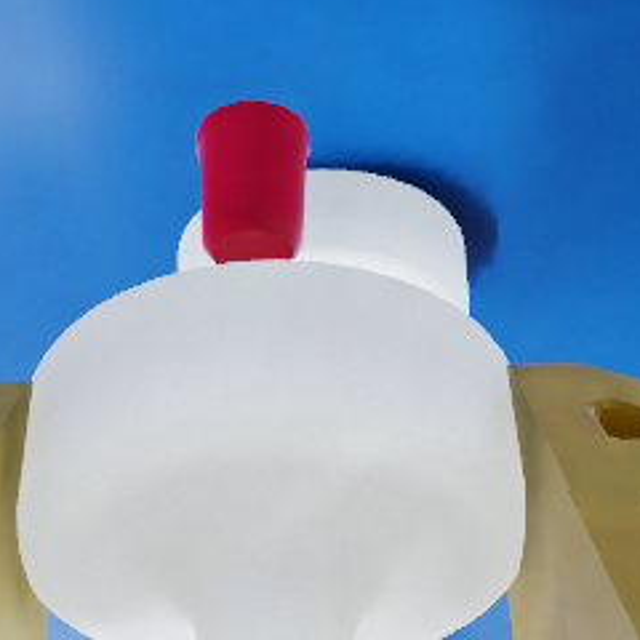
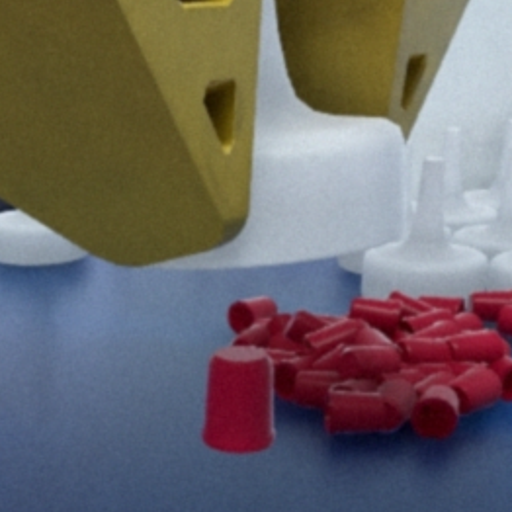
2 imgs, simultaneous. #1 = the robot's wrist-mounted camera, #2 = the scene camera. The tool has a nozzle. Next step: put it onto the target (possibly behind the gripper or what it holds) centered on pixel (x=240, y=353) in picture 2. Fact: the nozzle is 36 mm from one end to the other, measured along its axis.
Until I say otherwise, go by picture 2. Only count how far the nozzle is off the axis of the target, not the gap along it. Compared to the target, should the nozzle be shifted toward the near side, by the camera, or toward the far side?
Toward the near side, 1 mm.
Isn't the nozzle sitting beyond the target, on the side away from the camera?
Yes
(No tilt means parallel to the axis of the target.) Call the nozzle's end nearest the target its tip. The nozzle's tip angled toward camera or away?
toward
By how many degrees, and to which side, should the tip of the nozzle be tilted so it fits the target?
5° to the left
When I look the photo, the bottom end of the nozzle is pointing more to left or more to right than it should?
right
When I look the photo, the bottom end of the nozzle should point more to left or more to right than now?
left
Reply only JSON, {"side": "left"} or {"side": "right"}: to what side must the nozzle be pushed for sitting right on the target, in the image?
{"side": "left"}
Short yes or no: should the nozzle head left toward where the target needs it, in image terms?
Yes
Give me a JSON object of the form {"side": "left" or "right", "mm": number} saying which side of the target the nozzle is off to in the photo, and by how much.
{"side": "right", "mm": 1}
